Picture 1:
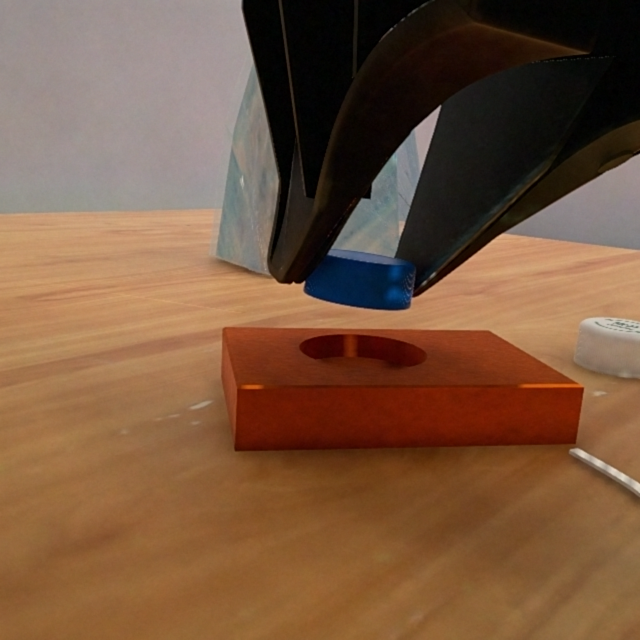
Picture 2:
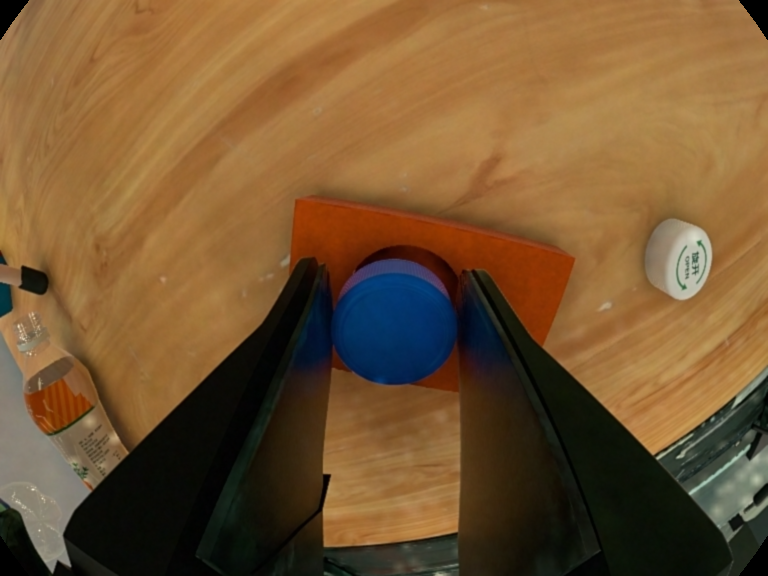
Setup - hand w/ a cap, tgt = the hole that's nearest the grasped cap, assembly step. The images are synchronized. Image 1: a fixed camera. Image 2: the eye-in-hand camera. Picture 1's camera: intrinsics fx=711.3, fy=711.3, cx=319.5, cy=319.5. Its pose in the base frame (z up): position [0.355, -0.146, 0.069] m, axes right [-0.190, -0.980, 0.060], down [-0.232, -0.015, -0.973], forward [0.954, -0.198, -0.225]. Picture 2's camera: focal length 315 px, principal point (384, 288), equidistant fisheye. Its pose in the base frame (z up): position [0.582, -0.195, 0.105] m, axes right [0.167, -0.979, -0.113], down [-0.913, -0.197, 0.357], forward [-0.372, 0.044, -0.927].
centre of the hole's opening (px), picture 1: (363, 350)
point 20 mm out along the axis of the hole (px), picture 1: (368, 280)
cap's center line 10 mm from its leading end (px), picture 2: (394, 333)
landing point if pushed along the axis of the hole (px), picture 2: (397, 294)
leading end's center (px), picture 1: (356, 298)
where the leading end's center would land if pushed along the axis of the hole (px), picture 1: (353, 348)
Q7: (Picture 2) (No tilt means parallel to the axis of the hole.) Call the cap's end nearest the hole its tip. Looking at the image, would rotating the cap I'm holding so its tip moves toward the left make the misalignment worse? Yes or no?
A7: Yes
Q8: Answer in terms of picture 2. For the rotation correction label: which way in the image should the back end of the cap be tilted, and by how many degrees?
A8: Left, 5.0°
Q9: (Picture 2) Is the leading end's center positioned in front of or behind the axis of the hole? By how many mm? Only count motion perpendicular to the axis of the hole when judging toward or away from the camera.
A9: in front, 2.4 mm
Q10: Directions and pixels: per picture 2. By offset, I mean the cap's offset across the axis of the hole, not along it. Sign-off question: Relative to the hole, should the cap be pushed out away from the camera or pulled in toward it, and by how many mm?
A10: Out away from the camera, 2.4 mm
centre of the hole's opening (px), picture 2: (404, 302)
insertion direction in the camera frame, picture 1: [-0.06, 0.97, 0.22]
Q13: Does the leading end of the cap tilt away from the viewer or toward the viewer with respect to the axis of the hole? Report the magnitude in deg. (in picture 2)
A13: away, 0.9 deg
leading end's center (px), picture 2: (393, 314)
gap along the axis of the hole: 14.3 mm
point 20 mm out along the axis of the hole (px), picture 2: (399, 334)
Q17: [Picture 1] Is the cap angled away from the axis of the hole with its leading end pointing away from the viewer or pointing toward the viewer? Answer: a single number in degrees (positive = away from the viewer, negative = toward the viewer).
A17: -2.4
